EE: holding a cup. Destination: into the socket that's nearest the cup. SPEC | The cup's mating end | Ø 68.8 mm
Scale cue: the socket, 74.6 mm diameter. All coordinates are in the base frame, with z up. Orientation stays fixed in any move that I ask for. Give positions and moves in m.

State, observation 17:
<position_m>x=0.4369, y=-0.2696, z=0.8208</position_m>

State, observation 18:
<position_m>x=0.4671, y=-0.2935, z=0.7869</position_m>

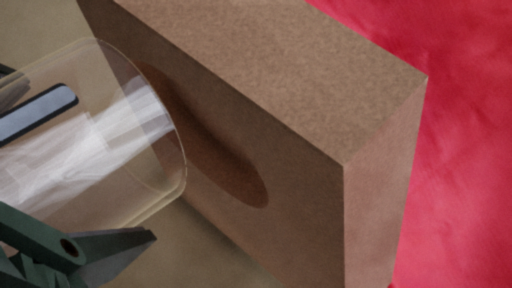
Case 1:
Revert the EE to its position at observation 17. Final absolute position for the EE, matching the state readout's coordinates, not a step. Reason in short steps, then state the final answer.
Now at x=0.4671, y=-0.2935, z=0.7869
Move by x=-0.0302, y=0.0239, z=0.0339
x: 0.4671 - 0.0302 = 0.4369
y: -0.2935 + 0.0239 = -0.2696
z: 0.7869 + 0.0339 = 0.8208
=> x=0.4369, y=-0.2696, z=0.8208
